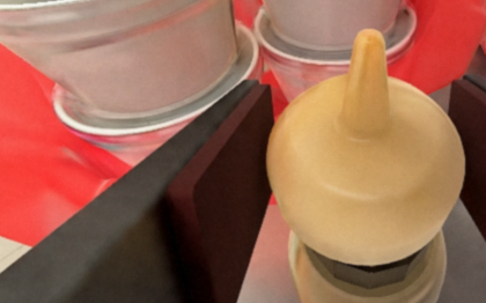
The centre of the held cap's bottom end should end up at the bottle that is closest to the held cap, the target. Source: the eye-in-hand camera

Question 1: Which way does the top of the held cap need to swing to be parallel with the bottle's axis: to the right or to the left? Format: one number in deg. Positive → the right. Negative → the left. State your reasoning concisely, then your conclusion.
Leading end at [361, 174]
30 mm back along its center line: [366, 87]
If it were straight, that would be at [365, 79]
The difference has a component of 1.8 px to the right
At about 5.72 px/mm, that's 1.8 / 5.72 = 0.3 mm
Its top leans asin(0.3 / 30) = 1° that way, so its leading end points to the left
Answer: -1
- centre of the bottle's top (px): [369, 201]
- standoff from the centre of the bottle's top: 14.0 mm
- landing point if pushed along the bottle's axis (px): [360, 202]
